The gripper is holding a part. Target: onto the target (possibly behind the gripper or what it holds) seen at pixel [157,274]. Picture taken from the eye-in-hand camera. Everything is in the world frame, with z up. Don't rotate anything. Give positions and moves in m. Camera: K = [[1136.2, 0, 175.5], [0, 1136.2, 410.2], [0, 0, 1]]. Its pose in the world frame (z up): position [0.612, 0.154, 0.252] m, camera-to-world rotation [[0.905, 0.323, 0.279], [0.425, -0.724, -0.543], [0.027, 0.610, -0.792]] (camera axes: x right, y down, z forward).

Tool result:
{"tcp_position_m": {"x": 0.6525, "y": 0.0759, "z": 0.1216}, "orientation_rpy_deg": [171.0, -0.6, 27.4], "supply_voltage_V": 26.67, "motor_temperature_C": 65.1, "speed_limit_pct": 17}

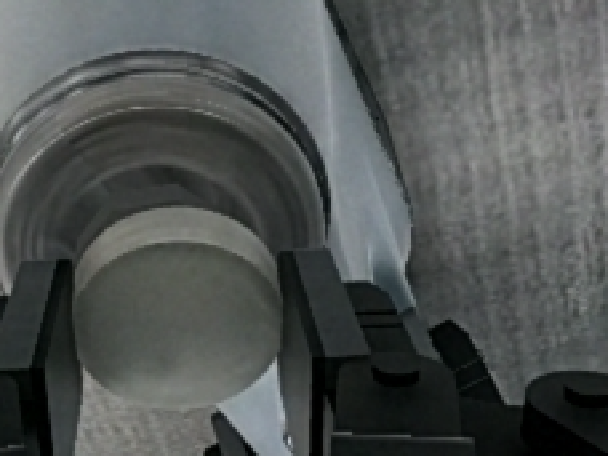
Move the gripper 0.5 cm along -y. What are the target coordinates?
{"x": 0.6525, "y": 0.0709, "z": 0.1216}

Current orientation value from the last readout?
[171.0, -0.6, 27.4]
